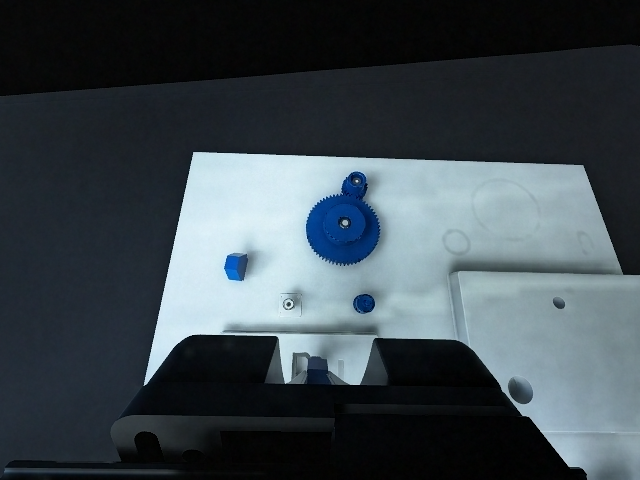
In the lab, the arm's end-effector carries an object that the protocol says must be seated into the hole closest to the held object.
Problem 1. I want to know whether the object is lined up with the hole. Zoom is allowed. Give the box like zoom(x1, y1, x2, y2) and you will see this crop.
zoom(270, 340, 370, 440)
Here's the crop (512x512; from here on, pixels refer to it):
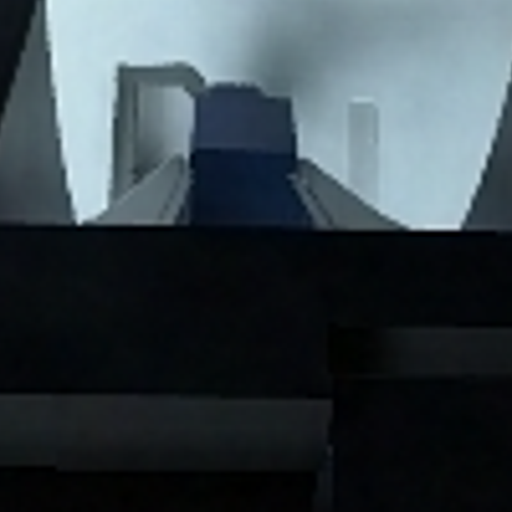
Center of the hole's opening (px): (166, 158)
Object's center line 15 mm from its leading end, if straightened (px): (239, 177)
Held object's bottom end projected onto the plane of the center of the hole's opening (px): (237, 136)
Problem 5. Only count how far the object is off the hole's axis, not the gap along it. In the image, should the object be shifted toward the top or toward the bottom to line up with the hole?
Toward the bottom
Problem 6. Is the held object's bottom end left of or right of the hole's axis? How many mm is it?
Right, 10 mm
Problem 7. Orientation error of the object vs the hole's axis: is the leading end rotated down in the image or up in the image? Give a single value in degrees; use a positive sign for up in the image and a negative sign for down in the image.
10.3
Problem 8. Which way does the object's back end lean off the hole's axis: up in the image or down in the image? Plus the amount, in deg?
Down, 10.3°
